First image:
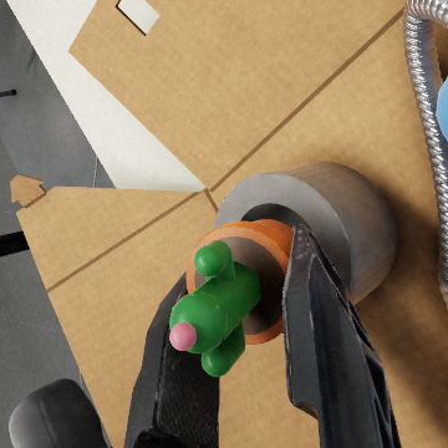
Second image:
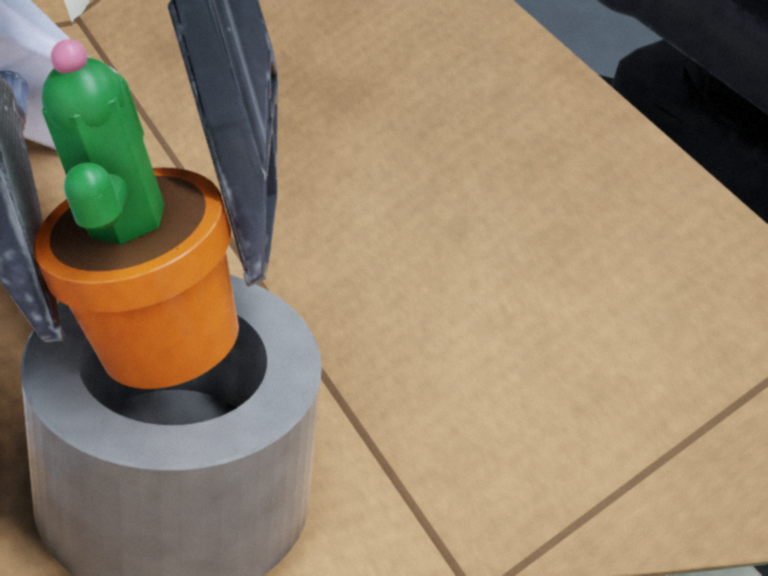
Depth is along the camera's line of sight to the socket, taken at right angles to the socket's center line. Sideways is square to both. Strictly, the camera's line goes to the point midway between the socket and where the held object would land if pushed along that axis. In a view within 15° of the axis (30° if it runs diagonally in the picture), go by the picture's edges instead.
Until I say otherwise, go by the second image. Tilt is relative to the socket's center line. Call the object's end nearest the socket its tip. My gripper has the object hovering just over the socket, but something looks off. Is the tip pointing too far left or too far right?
Too far right.
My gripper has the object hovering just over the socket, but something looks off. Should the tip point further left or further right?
Further left.
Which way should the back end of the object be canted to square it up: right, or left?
It should be canted right.
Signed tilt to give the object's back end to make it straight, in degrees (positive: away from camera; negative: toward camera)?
-3.3°
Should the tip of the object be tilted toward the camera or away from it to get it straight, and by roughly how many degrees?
Away from the camera, 3.3°
